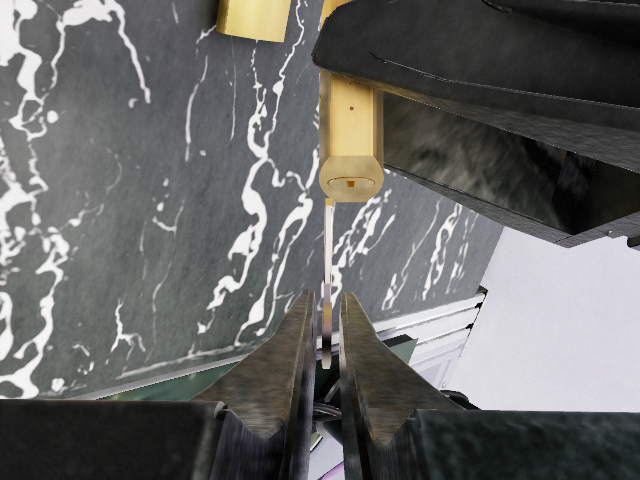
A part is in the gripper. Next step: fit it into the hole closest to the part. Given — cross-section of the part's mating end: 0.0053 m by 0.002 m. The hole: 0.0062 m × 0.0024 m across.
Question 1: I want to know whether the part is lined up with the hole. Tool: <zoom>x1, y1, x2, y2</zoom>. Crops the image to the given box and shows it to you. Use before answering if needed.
<zoom>240, 170, 440, 370</zoom>
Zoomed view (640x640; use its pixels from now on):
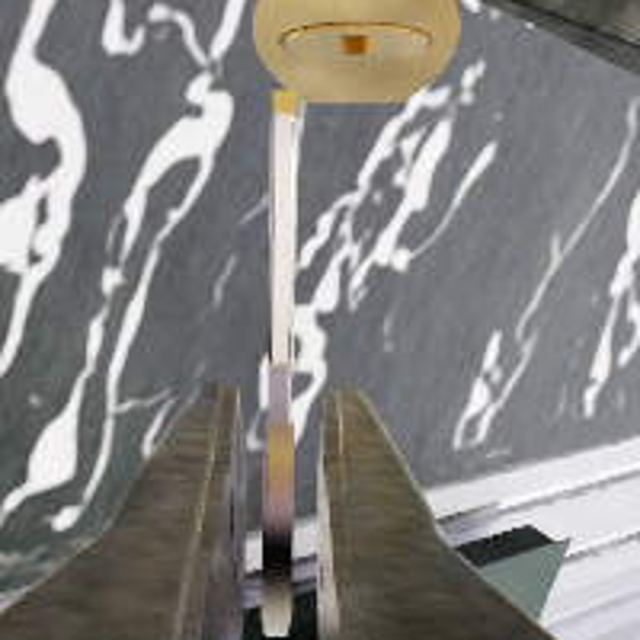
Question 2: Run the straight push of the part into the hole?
Not yet. Tilt the part's back end 9° nearer to the camera, pivoting on its leading end. Move the part 5.4 mm to the right. Then slide it straight in.
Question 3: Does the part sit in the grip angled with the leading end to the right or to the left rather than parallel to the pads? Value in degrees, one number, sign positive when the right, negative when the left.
1
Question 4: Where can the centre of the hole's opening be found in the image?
(355, 44)
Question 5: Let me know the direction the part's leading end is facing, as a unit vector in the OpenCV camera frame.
[0.01, -1.00, -0.03]
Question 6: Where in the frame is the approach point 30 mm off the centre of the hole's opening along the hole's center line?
(354, 438)
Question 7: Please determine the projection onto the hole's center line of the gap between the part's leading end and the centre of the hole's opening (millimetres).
3.6
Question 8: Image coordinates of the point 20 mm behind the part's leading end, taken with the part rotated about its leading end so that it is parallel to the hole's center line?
(282, 352)
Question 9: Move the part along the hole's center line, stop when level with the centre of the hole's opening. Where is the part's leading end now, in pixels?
(284, 44)
